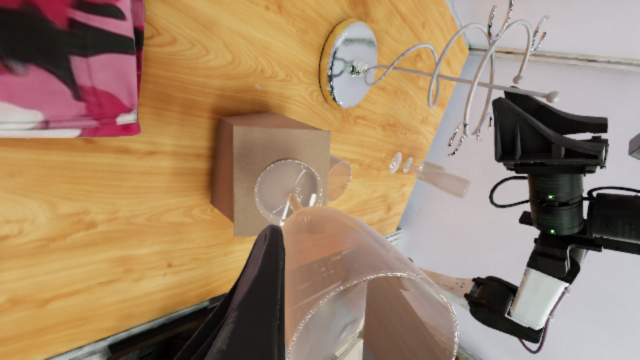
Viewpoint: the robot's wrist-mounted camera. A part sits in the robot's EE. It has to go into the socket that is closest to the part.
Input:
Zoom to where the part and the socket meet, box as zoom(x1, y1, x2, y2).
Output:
zoom(120, 10, 470, 360)
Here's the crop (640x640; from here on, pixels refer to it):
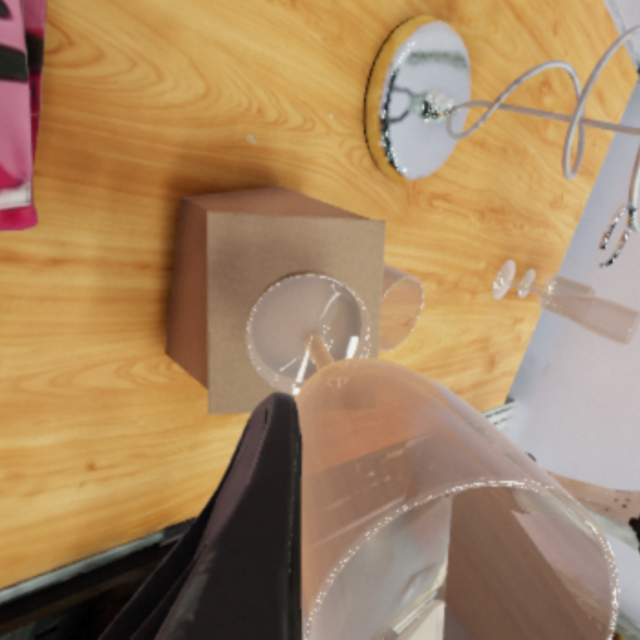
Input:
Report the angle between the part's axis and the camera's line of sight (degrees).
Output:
14°
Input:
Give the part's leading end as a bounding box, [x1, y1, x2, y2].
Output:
[245, 273, 371, 395]
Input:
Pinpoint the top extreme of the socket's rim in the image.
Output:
[305, 271]
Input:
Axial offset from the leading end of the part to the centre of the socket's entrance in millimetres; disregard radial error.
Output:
Can't tell exactly from nearly end-on: about 32 to 65 mm. A side view would settle it.
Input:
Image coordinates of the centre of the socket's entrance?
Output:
[307, 326]
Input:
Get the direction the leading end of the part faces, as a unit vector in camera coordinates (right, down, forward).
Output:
[-0.22, -0.17, 0.96]
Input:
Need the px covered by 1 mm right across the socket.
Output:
1.6
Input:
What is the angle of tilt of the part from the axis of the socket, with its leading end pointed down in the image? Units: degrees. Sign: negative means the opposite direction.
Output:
1
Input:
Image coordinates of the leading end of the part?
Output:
[310, 335]
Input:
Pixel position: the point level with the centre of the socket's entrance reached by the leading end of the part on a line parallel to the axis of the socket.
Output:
[303, 320]
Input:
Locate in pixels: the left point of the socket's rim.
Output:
[249, 329]
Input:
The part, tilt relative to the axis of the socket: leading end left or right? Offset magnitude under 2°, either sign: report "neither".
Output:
neither
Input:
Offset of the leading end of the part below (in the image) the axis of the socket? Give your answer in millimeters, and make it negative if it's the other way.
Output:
-3.8
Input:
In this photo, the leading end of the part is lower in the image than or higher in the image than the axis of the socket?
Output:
higher
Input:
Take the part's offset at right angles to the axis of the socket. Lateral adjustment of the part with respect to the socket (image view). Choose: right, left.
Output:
Right
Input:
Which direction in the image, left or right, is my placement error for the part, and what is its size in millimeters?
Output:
Left, 2.4 mm
